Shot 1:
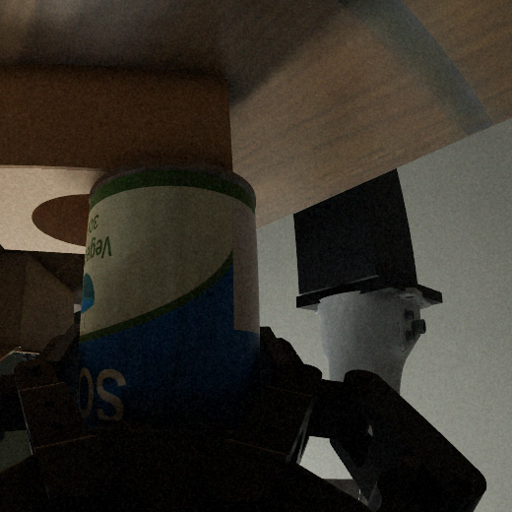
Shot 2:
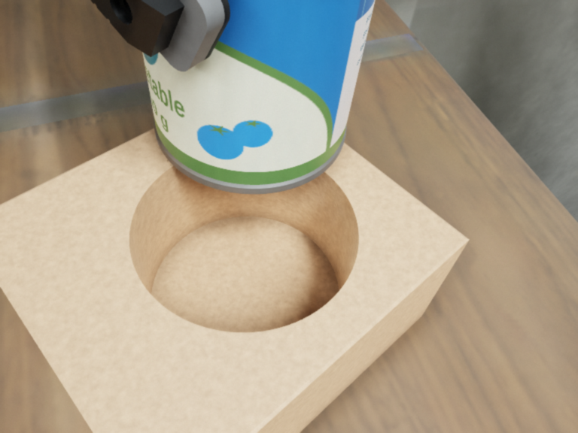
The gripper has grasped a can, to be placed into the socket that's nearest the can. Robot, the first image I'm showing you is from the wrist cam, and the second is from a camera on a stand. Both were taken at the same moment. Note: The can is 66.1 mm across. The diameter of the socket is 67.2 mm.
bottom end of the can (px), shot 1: [172, 201]
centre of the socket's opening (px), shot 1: [101, 226]
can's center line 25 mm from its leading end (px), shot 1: [171, 261]
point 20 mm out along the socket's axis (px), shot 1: [97, 266]
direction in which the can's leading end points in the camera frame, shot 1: [0.02, -0.97, 0.24]
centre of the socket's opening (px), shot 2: [246, 226]
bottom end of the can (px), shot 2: [251, 121]
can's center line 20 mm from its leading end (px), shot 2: [252, 74]
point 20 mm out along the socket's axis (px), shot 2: [245, 182]
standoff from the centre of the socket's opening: 0.7 mm
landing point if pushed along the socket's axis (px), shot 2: [251, 123]
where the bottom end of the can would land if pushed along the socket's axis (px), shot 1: [172, 200]

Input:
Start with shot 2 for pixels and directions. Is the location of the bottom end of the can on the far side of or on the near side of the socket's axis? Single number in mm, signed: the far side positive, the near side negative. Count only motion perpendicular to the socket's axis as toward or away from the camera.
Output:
+44.6

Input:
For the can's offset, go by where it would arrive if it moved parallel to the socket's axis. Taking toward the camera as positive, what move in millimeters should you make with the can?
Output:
44.6 mm

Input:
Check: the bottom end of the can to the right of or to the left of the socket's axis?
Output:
right

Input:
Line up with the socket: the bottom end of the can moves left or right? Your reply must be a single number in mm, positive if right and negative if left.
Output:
-1.7

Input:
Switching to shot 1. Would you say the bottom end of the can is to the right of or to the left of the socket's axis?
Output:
right

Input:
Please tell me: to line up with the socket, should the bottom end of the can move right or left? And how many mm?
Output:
left, 30.3 mm
